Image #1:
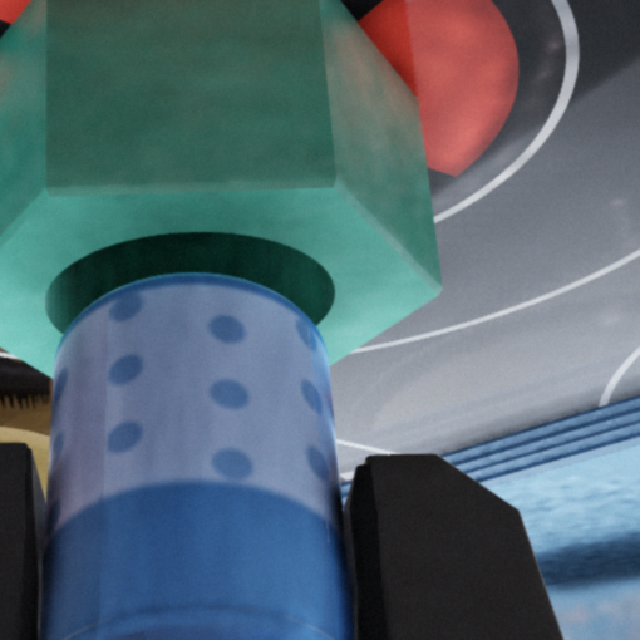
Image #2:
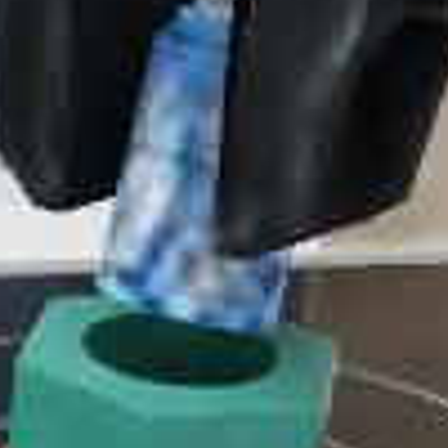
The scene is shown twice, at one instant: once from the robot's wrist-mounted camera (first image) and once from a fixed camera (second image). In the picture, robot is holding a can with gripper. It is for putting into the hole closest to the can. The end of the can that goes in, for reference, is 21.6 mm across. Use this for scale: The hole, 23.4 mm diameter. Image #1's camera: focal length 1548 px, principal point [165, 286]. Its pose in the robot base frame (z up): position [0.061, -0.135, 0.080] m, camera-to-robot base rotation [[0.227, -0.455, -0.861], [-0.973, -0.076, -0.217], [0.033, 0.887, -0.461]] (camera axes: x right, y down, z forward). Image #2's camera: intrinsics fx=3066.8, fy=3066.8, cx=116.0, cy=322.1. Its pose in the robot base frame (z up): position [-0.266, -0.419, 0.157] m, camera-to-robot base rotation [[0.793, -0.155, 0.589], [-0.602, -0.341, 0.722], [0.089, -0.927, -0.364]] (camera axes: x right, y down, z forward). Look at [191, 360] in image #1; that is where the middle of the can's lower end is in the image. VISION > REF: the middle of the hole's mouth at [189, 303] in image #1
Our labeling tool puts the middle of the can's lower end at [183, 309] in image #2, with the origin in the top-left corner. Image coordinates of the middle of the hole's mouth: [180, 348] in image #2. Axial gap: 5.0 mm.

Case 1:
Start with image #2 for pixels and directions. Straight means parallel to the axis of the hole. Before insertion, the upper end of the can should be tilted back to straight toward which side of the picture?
Left
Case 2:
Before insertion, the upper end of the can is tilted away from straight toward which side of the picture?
Right
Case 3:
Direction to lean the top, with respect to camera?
Toward the camera.
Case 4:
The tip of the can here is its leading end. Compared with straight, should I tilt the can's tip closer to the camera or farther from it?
Farther from the camera.
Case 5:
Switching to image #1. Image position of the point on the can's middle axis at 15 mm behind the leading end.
[194, 517]
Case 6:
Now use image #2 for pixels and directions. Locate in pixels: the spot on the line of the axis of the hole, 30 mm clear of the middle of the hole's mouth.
[206, 106]
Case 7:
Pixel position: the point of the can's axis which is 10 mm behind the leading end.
[203, 226]
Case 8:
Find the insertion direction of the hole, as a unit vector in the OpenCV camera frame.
[-0.09, 0.93, 0.36]
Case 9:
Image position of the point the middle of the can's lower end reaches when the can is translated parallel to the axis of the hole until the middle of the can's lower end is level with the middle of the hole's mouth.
[179, 348]
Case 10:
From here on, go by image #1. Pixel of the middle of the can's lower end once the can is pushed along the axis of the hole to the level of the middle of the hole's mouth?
[188, 304]
